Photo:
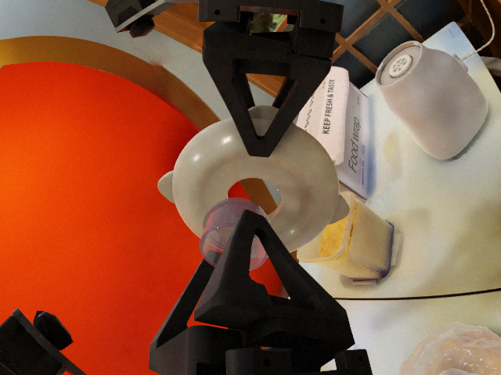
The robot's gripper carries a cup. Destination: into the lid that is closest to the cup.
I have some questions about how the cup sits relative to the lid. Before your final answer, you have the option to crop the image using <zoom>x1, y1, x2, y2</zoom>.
<zoom>120, 40, 360, 280</zoom>
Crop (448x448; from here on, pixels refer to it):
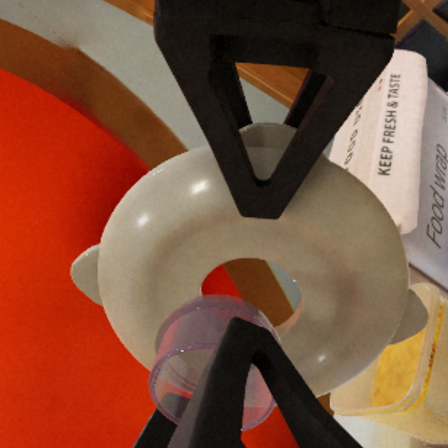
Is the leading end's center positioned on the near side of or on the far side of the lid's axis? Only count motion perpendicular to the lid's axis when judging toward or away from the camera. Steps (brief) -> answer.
Leading end at (220, 338), lid at (249, 311)
Gap along the axis ≈ 24.5 mm
Pushed straight in, it lands at (226, 300)
Its miss has a component of 7.8 px to the near side
Scale that way ≈ 1.92 px/mm
Offset = 7.8 / 1.92 = 4.1 mm
So: Near side
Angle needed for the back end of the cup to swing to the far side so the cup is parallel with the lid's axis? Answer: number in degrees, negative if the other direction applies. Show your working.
Leading end at (220, 338)
10 mm back along its center line: (217, 355)
If it were straight, that would be at (217, 356)
The difference has a component of 0.4 px to the near side
At about 2.03 px/mm, that's 0.4 / 2.03 = 0.2 mm
Its back end leans asin(0.2 / 10) = 1° that way, so its leading end points to the far side
So: 1
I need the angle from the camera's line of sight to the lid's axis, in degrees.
37
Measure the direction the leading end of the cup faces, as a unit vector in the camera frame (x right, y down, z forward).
[0.06, -0.53, 0.85]
